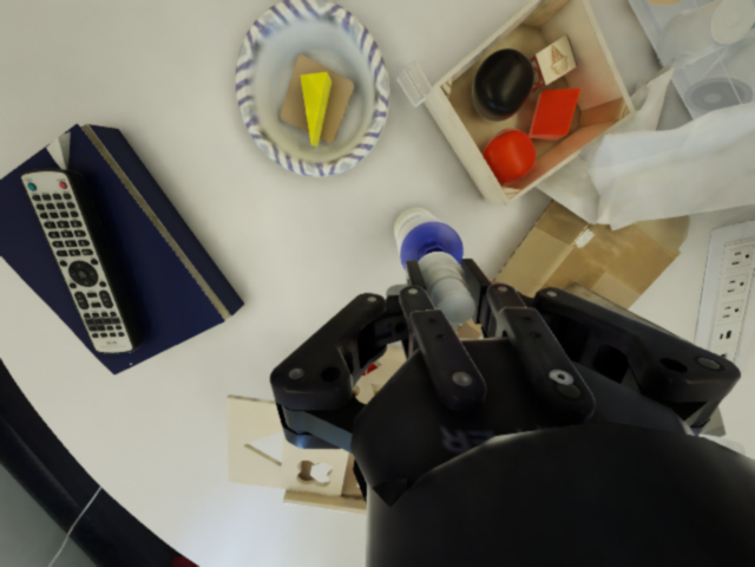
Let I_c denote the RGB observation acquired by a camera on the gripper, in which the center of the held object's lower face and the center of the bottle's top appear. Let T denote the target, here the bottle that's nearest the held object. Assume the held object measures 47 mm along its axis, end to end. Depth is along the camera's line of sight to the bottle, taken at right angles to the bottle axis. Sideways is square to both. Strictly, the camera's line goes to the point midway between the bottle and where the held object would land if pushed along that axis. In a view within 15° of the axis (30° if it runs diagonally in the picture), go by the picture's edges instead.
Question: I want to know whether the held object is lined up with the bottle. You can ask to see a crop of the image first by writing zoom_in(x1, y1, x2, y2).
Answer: zoom_in(360, 210, 480, 330)
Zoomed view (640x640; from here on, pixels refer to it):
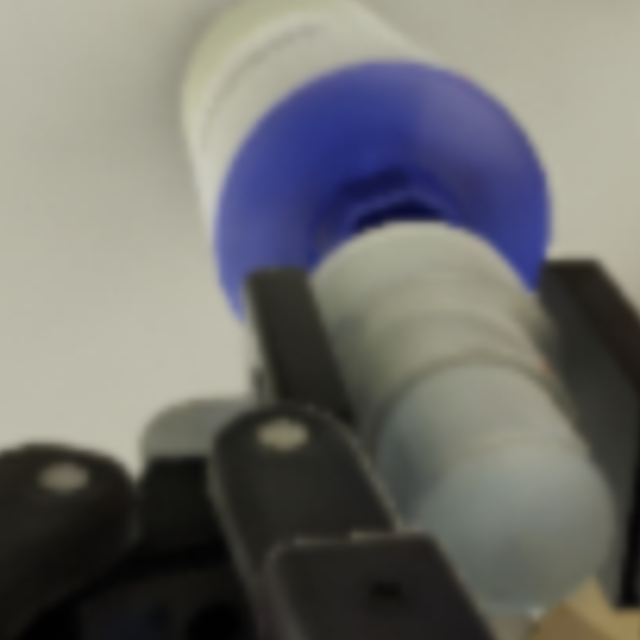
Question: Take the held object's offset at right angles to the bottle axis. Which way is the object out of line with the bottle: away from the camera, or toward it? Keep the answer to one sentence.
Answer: It is out of line toward the camera.
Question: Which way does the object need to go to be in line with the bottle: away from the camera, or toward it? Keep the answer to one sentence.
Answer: It needs to go away from the camera.
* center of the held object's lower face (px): (407, 339)
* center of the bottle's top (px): (402, 267)
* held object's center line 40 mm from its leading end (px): (488, 489)
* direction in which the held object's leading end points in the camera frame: [0.01, -0.36, 0.93]
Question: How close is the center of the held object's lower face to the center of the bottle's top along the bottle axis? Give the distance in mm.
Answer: Hard to tell from this far: roughly 26 to 49 mm. A closer look would help.
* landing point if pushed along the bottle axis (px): (355, 246)
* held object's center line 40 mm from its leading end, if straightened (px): (486, 483)
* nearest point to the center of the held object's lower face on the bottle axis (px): (464, 364)
